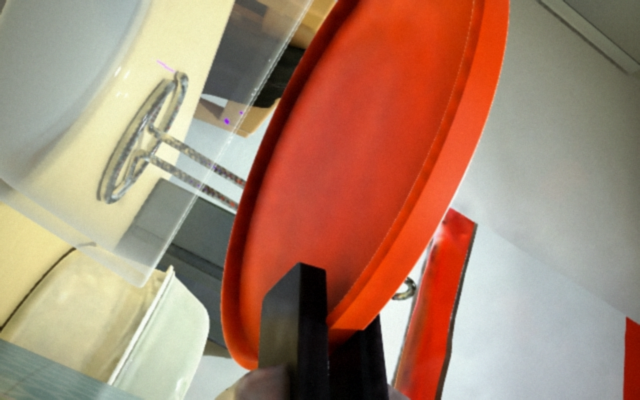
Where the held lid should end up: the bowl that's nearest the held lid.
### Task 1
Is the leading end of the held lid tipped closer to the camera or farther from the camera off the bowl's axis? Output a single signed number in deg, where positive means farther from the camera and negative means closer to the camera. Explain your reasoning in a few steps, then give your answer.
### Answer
If it were straight, the held lid would be seen about 98° from end-on
It's seen about 107° from end-on
Its back end leans 107 - 98 = 9° farther from the camera, so its leading end points closer to the camera
=> -9

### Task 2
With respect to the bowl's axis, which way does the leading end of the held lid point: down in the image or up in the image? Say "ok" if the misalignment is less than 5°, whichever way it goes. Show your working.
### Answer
Leading end at x=309, y=137
10 mm back along its center line: x=332, y=149
If it were straight, that would be at x=332, y=152
The difference has a component of 3.2 px up in the image
At about 2.74 px/mm, that's 3.2 / 2.74 = 1.2 mm
Its back end leans asin(1.2 / 10) = 7° that way, so its leading end points down in the image
=> down

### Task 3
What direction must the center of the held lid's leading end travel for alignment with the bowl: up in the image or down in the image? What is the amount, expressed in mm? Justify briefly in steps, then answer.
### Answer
Leading end at x=309, y=137, bowl at x=242, y=119
Gap along the axis ≈ 23.4 mm
Pushed straight on, it lands at x=252, y=102
Its miss has a component of 19.7 px up in the image
Scale that way ≈ 2.65 px/mm
Offset = 19.7 / 2.65 = 7.4 mm
=> 7.4 mm down

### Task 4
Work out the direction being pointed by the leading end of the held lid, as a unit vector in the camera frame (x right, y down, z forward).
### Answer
[-0.86, -0.36, -0.36]

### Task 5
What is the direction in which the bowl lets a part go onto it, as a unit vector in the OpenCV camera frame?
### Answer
[-0.84, -0.49, -0.23]
